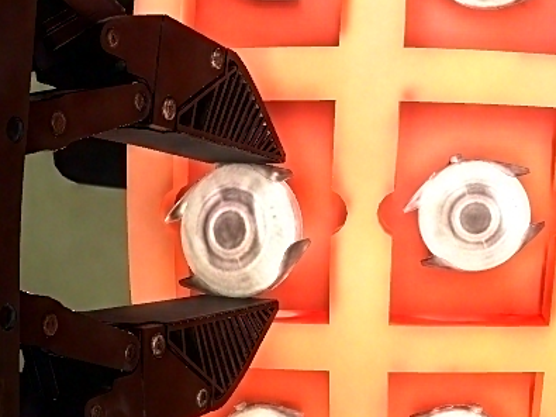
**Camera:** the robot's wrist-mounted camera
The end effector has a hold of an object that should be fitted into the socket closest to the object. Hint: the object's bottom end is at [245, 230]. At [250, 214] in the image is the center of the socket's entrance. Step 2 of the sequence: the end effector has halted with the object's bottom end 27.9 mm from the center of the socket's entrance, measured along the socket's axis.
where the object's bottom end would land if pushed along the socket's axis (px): [266, 215]
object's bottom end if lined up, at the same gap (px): [228, 229]
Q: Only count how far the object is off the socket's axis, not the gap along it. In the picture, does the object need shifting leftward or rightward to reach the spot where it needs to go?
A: It needs shifting leftward.
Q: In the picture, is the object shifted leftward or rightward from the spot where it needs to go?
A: It's shifted rightward.
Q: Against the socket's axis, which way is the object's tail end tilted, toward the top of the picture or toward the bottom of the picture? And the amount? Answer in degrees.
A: up, 12 degrees
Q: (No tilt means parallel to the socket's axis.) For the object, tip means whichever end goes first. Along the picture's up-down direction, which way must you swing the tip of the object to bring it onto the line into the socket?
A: Upward
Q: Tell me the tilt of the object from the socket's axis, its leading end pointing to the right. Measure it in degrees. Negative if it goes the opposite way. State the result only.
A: 14
